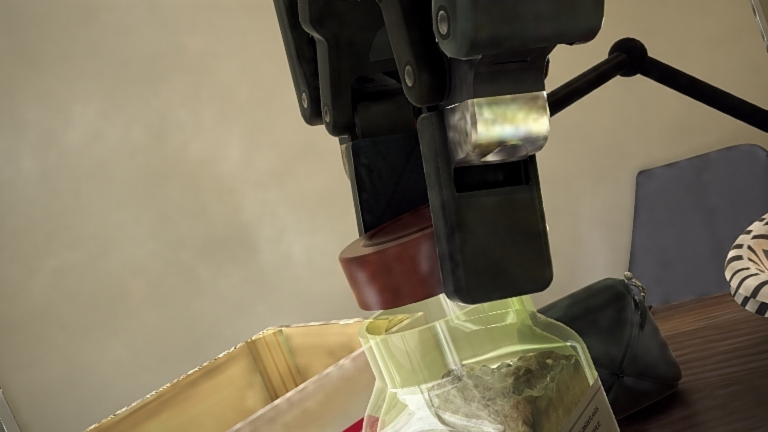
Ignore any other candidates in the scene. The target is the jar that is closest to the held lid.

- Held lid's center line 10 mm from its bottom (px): (435, 225)
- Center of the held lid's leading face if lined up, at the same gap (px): (428, 278)
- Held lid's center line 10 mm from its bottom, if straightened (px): (435, 225)
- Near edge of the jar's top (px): (444, 320)
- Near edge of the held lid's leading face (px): (462, 286)
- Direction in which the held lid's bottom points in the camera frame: [0.39, 0.91, 0.12]
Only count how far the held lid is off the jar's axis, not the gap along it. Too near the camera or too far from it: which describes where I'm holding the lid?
Too far from it.
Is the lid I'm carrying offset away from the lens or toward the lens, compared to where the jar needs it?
It's offset away from the lens.
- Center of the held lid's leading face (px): (452, 266)
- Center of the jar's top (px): (437, 300)
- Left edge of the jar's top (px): (356, 333)
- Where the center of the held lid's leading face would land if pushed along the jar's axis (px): (461, 288)
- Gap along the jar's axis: 5.4 mm
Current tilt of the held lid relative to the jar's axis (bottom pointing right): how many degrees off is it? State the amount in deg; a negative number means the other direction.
1
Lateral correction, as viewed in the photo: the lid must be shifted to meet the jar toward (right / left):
Left
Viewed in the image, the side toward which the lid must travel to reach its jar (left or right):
Left
